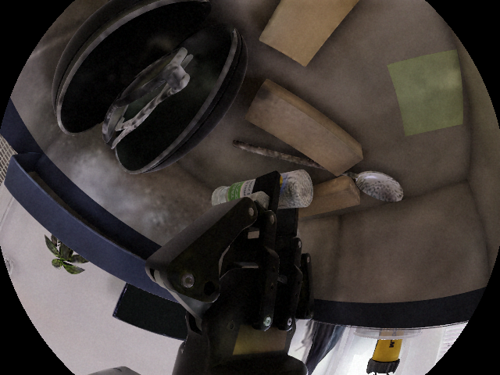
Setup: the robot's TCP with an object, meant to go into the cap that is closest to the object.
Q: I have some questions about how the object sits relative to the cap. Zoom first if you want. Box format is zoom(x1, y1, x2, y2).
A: zoom(200, 140, 320, 260)
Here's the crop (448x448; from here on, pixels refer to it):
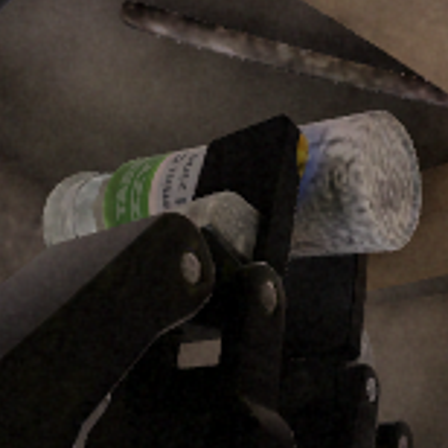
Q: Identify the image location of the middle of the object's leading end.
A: (125, 214)
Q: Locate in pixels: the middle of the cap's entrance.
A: (113, 220)
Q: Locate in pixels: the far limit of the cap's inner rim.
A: (147, 206)
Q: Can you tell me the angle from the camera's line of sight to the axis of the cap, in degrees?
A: 36.5
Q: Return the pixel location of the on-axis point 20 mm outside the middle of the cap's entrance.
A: (154, 203)
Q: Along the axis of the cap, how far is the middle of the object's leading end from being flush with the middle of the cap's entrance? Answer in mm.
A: 6.2 mm
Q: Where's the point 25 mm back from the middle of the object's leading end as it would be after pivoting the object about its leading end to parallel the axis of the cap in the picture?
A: (180, 190)
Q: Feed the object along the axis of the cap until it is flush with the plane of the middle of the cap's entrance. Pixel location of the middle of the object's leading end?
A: (112, 219)
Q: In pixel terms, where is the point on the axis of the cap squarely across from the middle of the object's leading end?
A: (125, 215)
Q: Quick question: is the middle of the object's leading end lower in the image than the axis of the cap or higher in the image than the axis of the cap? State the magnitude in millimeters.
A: 0.5 mm higher
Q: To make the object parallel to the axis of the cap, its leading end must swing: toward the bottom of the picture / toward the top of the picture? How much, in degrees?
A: 10.2° down
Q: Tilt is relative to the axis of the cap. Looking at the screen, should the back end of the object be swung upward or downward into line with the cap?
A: upward
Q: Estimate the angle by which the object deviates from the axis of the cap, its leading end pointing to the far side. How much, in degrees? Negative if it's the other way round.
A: -1.8
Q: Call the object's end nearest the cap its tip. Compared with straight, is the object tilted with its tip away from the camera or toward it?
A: It's tilted with its tip toward the camera.
